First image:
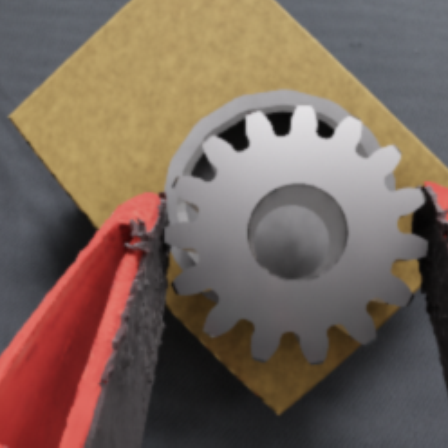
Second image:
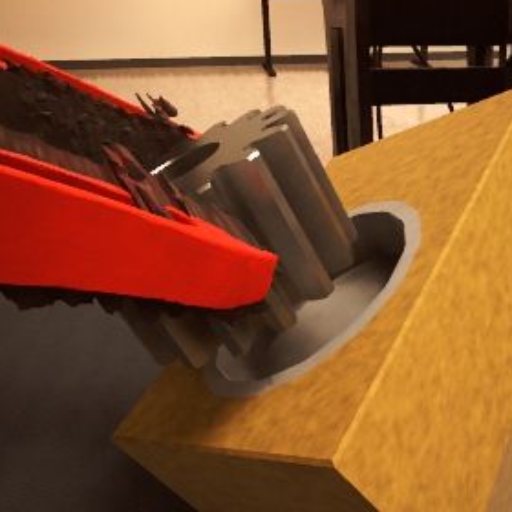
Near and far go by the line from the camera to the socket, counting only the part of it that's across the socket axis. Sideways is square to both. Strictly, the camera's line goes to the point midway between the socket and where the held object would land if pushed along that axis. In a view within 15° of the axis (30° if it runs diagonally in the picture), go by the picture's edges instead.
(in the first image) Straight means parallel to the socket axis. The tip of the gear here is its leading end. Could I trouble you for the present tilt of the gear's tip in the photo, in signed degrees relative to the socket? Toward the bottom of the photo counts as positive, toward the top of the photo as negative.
+10°
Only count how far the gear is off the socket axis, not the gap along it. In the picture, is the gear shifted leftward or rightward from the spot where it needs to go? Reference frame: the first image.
It's shifted rightward.
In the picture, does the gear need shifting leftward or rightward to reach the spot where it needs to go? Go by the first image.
It needs shifting leftward.
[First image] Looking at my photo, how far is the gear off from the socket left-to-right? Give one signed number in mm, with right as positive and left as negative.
+2.3 mm
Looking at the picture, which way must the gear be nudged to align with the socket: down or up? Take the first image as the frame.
Up
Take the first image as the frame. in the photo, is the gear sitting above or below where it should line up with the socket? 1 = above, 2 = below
2
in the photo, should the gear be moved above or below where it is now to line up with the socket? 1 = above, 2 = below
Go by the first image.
1
